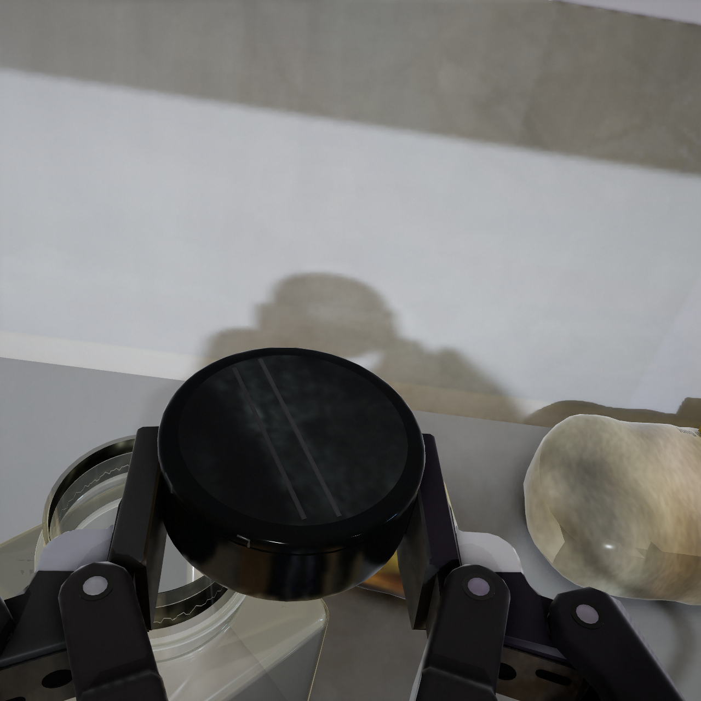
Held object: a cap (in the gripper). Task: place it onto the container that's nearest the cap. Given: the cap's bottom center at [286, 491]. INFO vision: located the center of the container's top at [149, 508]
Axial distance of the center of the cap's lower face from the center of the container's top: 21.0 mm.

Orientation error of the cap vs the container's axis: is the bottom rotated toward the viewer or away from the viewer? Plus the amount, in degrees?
1° toward
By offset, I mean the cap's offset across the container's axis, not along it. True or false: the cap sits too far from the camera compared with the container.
False
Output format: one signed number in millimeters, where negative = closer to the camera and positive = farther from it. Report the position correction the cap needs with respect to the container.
10.3
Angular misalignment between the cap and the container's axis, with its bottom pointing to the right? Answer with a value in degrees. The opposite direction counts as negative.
0
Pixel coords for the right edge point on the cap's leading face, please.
[407, 493]
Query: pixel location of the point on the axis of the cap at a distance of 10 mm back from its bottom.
[290, 461]
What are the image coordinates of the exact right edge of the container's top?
[251, 509]
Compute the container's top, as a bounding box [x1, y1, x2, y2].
[42, 432, 250, 600]
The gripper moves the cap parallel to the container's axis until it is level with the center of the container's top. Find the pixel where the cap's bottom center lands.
[278, 545]
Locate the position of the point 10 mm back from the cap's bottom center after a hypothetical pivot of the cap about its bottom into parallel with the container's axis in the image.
[290, 462]
